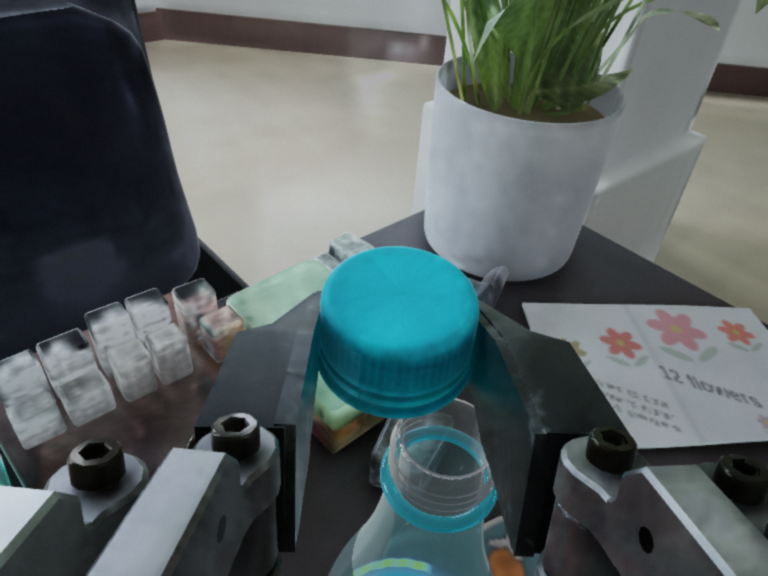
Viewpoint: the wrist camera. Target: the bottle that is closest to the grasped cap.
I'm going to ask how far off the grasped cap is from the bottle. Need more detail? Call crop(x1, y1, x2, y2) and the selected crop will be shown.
crop(200, 166, 610, 576)
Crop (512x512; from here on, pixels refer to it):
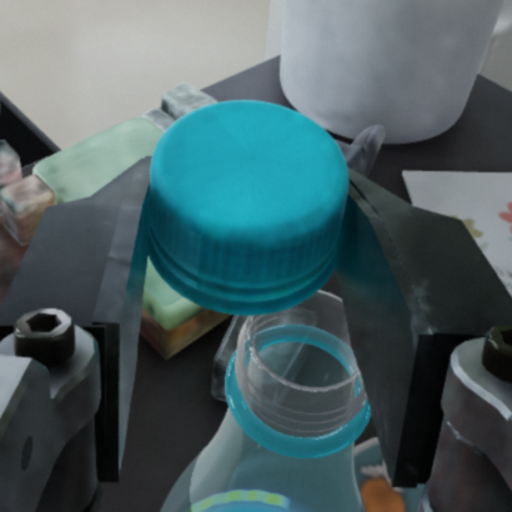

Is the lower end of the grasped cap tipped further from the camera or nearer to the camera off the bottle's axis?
further

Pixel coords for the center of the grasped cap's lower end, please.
(242, 233)

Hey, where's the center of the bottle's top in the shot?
(309, 338)

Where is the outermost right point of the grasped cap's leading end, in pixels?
(339, 251)

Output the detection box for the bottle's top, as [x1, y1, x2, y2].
[245, 287, 373, 395]

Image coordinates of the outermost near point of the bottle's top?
(302, 395)

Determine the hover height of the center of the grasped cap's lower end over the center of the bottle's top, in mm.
25.5 mm

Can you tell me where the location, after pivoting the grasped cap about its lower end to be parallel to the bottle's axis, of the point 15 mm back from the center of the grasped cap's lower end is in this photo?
(250, 164)

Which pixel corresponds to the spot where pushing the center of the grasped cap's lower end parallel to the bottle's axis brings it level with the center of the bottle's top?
(231, 329)
